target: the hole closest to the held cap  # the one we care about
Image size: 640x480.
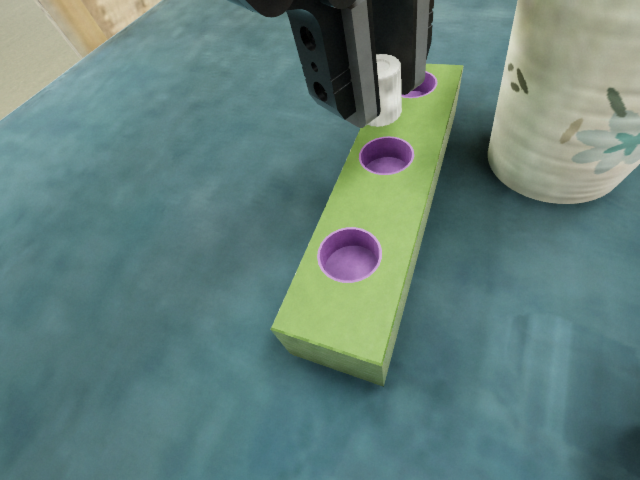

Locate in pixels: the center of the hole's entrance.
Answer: x=386, y=154
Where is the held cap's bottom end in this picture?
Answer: x=379, y=113
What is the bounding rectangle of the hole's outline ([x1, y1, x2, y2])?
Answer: [360, 137, 412, 173]
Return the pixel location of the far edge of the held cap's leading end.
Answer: x=379, y=99
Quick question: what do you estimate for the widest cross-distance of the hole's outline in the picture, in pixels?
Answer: 51 px
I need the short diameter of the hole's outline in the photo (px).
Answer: 35 px
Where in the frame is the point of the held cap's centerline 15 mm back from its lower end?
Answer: x=378, y=74
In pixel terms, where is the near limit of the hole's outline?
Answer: x=386, y=173
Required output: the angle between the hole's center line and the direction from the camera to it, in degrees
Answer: 47 degrees
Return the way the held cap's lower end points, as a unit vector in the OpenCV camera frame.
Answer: [0.17, 0.53, 0.83]
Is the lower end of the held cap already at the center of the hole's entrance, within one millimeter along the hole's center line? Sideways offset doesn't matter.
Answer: no
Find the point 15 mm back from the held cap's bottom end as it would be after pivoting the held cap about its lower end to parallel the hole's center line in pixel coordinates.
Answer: x=378, y=73
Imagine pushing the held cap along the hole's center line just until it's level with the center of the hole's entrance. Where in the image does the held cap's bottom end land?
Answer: x=381, y=153
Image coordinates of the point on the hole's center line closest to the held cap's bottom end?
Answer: x=385, y=114
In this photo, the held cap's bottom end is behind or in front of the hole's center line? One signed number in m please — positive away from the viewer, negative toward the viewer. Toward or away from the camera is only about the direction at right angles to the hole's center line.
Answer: 0.0009
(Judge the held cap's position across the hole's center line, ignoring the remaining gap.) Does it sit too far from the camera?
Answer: Yes.
